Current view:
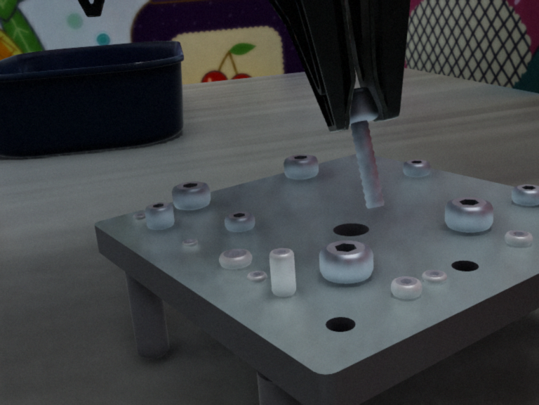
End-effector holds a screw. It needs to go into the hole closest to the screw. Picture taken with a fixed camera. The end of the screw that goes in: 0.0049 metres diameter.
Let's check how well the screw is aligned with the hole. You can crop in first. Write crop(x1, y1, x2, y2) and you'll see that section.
crop(300, 90, 510, 300)
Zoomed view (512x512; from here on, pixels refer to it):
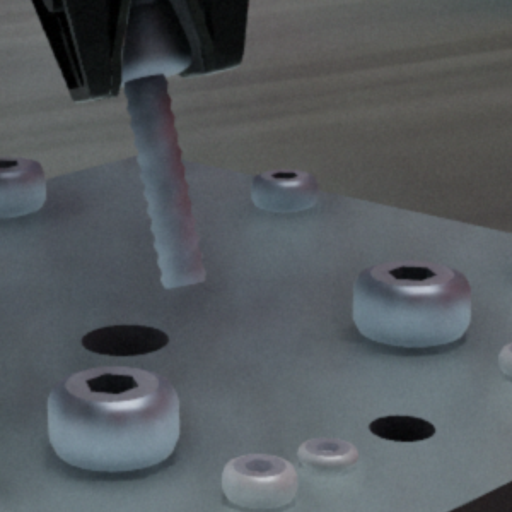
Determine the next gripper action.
Swing the screw's rear end 10° to the right and 17° nearer to the camera, pivoting on its bottom. Move the screw 6.8 mm to the left and 4.2 mm further from the camera. Then slide it straight in.
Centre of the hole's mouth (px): x=124, y=340
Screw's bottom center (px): x=185, y=284
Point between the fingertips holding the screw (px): x=141, y=67
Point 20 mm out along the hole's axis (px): x=119, y=170
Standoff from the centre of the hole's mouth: 7.9 mm
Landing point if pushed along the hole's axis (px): x=186, y=352
